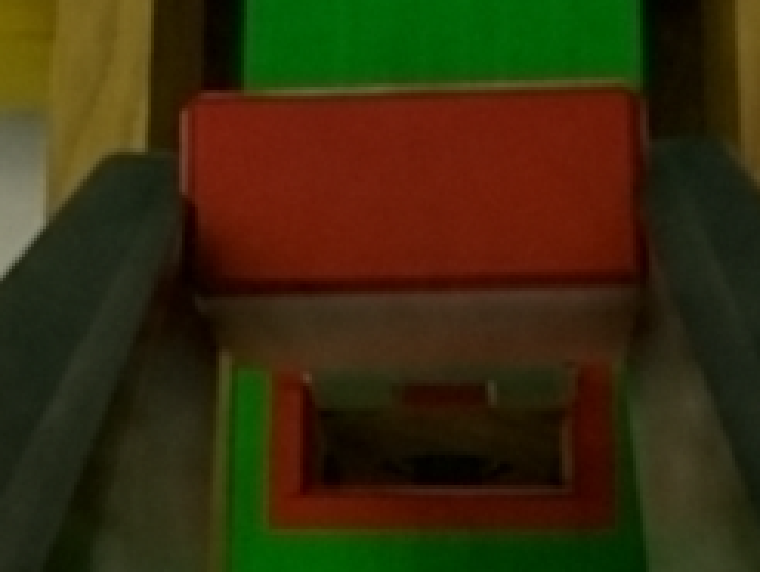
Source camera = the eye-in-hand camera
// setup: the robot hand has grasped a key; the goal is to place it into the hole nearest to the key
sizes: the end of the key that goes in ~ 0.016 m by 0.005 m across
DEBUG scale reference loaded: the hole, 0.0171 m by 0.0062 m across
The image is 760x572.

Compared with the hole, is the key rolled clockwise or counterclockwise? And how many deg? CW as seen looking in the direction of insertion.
counterclockwise, 1°
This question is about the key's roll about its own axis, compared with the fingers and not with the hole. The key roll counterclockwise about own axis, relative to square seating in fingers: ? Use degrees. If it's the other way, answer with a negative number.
0
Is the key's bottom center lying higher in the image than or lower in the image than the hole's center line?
higher
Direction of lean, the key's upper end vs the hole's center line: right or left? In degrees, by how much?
left, 1°
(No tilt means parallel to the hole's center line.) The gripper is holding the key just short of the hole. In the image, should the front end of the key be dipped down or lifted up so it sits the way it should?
down
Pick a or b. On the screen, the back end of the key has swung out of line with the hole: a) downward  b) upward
a
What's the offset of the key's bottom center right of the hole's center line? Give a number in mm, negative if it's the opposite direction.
+0.6
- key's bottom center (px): (446, 378)
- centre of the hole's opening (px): (440, 439)
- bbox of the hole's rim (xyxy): [307, 390, 575, 490]
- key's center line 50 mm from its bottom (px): (415, 195)
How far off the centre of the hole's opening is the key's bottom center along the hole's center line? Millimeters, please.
Hard to tell from nearly end-on: about 0 to 11 mm. A look from the side would help.
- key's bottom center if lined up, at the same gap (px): (438, 416)
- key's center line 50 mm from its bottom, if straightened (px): (424, 132)
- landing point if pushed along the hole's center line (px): (449, 403)
